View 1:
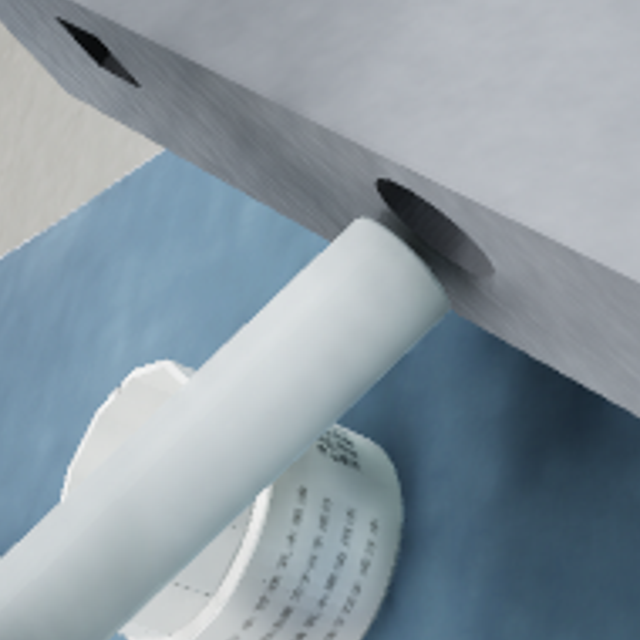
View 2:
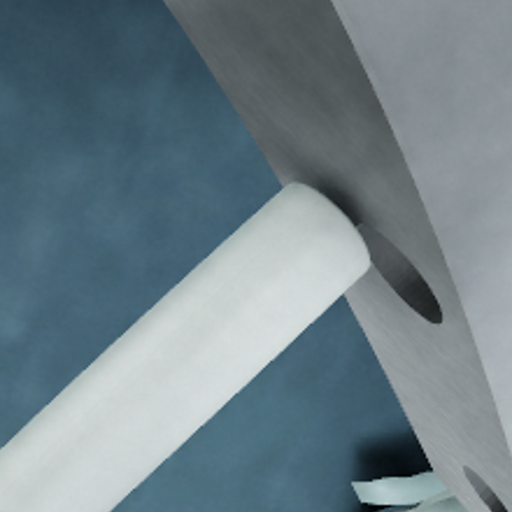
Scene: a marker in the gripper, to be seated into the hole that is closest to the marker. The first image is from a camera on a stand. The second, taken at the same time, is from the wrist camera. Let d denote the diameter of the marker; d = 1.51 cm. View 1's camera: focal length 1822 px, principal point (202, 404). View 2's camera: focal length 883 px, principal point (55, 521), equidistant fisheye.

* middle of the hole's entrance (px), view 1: (434, 228)
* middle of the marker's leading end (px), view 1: (405, 262)
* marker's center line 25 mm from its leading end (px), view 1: (251, 411)
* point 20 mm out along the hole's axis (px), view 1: (319, 368)
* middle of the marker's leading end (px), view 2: (330, 225)
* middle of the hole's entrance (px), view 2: (399, 274)
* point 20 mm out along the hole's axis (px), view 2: (286, 370)
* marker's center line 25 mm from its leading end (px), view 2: (193, 351)
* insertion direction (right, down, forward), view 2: [0.74, -0.63, -0.22]
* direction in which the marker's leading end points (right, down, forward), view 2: [0.73, -0.68, -0.11]
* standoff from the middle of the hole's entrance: 3 mm
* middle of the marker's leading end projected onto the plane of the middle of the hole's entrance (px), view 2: (346, 211)
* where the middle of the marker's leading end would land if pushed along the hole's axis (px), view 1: (421, 243)
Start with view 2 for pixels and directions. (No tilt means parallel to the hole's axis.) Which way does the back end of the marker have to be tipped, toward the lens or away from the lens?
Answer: Away from the lens
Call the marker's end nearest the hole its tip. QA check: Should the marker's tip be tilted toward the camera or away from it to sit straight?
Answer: The tip should be tilted 7° toward the camera.
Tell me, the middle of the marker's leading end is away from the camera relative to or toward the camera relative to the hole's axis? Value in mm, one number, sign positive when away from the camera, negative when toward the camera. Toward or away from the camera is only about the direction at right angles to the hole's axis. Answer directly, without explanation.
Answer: 0
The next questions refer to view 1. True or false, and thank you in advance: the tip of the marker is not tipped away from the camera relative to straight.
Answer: False
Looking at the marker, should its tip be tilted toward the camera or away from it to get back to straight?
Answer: toward
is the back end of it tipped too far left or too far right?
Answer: left
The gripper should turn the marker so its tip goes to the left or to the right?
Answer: So the tip goes to the left.
